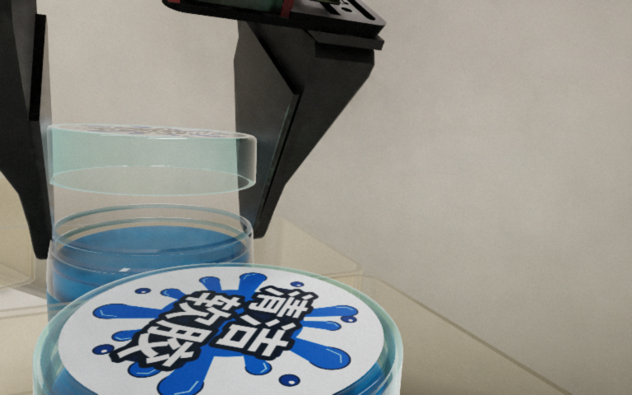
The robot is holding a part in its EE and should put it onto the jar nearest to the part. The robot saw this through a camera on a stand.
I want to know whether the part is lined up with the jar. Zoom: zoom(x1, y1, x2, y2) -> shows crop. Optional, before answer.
zoom(0, 0, 380, 380)
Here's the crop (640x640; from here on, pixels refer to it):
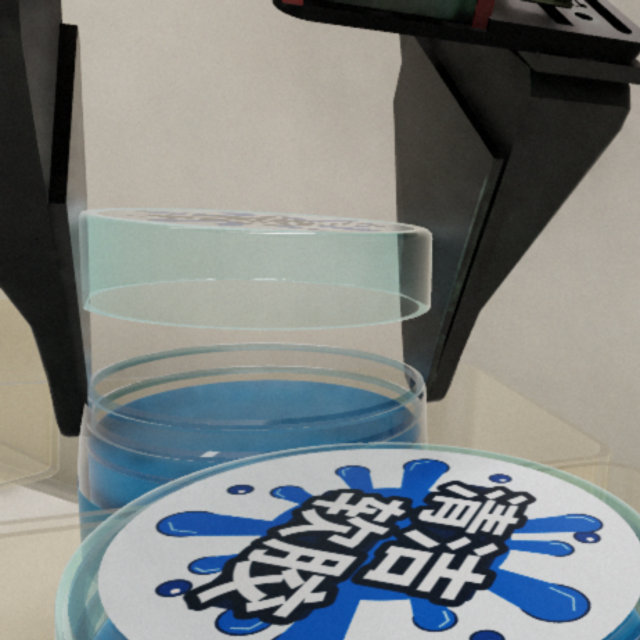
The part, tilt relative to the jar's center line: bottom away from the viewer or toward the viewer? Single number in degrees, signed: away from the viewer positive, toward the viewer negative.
-1
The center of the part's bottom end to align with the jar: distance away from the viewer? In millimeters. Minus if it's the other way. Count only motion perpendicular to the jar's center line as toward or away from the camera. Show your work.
Bottom at [264, 300], jar at [265, 374]
Gap along the axis ≈ 14.5 mm
Pushed straight on, it lands at [264, 370]
Its miss has a component of 3.9 px away from the viewer
Scale that way ≈ 1.24 px/mm
Offset = 3.9 / 1.24 = 3.1 mm
=> -3.1
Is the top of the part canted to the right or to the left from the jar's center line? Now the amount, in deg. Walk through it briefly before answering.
Bottom at [264, 300]
10 mm back along its center line: [264, 249]
If it were straight, that would be at [264, 249]
The difference has a component of 0.2 px to the right
At about 5.37 px/mm, that's 0.2 / 5.37 = 0.0 mm
Its top leans asin(0.0 / 10) = 0° that way
=> 0°
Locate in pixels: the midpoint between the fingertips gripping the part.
[258, 367]
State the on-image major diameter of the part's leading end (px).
356 px
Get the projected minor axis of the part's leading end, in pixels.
51 px
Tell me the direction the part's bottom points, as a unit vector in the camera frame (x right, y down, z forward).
[-0.07, 0.98, 0.17]
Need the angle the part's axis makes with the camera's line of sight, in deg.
81°
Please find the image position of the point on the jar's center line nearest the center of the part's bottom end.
[265, 302]
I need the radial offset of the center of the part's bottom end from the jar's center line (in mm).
3.1 mm
